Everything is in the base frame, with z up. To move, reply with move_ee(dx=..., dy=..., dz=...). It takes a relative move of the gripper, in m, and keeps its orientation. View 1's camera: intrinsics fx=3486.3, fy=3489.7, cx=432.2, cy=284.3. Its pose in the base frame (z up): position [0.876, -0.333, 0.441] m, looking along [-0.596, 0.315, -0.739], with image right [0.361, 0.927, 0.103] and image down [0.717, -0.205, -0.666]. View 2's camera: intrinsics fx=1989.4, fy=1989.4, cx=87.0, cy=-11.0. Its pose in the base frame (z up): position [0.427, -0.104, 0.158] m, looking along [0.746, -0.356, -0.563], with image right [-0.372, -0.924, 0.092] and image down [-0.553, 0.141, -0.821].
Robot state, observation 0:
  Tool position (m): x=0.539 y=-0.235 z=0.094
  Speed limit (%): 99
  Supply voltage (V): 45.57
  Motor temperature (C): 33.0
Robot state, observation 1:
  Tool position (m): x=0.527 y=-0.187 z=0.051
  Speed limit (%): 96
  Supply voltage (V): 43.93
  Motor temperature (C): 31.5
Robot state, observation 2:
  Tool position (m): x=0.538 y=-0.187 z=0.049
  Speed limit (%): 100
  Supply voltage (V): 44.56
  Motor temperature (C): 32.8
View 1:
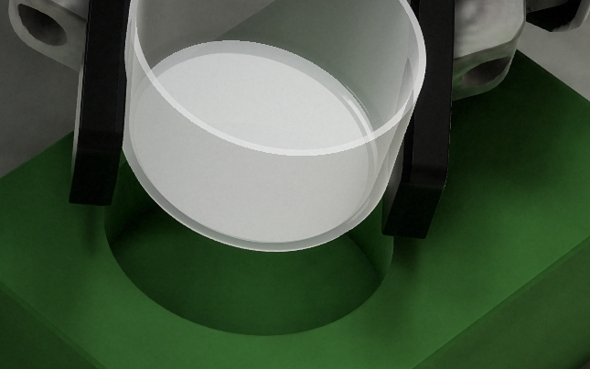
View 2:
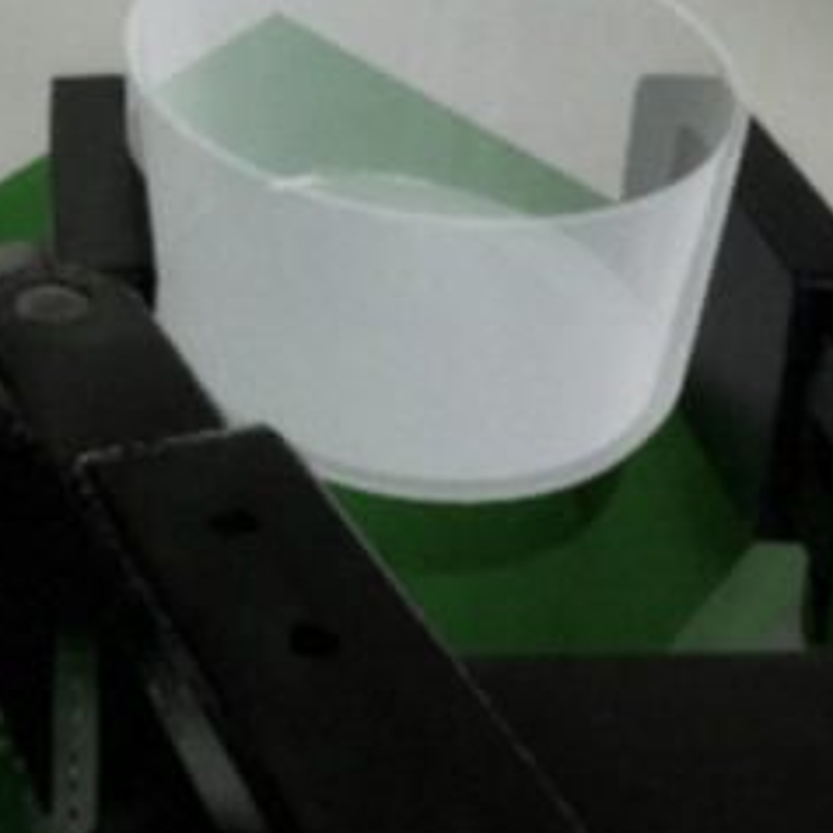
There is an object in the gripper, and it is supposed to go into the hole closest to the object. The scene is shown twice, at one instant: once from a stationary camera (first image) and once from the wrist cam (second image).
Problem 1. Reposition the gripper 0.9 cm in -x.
move_ee(dx=-0.009, dy=0.000, dz=0.000)
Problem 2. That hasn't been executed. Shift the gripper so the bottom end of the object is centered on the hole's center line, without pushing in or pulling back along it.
move_ee(dx=0.007, dy=-0.002, dz=0.000)
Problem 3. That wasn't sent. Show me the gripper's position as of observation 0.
x=0.539 y=-0.235 z=0.094
